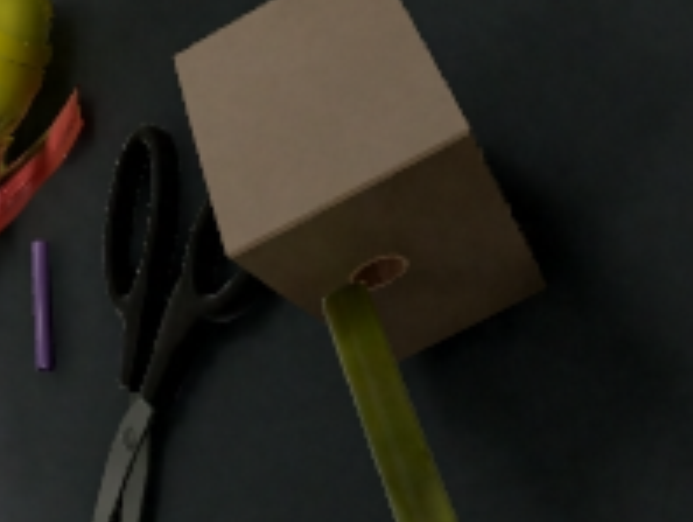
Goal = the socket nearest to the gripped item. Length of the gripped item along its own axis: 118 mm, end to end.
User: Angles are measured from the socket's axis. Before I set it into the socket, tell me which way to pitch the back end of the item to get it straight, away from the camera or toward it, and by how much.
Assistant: Away from the camera by 8°
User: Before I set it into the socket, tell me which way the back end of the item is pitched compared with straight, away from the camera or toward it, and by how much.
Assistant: Toward the camera by 8°
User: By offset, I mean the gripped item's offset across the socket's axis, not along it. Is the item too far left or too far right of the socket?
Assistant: left
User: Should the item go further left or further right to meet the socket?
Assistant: right
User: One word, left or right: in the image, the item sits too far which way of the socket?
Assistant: left
